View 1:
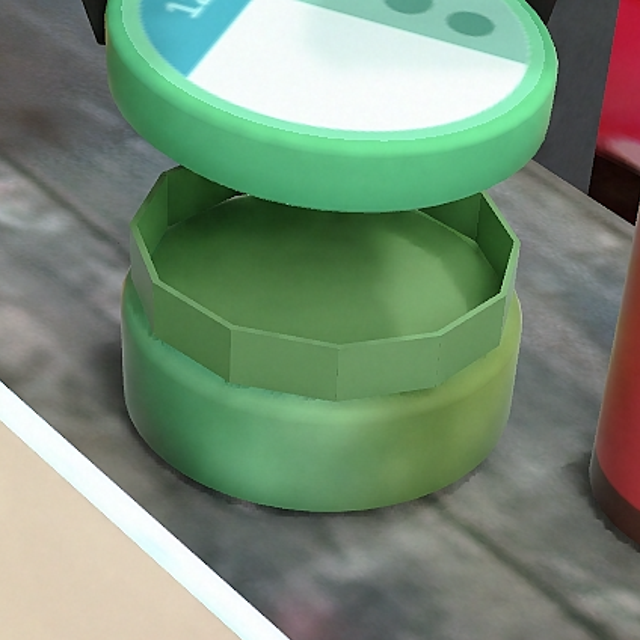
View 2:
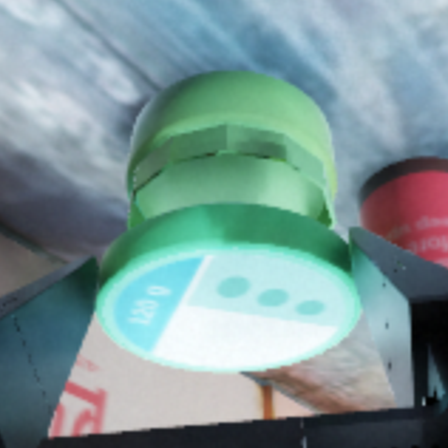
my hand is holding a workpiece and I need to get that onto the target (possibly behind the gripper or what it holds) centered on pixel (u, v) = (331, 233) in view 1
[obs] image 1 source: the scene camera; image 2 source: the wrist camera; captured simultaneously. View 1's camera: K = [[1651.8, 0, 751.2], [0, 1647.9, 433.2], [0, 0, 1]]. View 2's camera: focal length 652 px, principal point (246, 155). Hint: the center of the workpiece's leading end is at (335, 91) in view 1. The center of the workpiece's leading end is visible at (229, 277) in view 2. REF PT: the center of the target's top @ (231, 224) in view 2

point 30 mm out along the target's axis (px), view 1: (338, 111)
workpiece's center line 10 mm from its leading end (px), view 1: (338, 49)
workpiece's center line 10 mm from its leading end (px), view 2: (229, 302)
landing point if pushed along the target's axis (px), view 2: (229, 211)
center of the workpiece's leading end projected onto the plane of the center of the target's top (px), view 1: (329, 212)
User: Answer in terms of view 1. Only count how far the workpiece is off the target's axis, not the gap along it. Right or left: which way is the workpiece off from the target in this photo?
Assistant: It's off to the left.
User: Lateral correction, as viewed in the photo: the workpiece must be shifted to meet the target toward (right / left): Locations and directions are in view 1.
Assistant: Right
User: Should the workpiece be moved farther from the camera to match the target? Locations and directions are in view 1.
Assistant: No
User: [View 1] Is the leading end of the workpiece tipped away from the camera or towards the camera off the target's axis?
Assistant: away
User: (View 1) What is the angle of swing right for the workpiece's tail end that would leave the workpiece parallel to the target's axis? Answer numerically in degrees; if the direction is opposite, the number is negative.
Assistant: -1
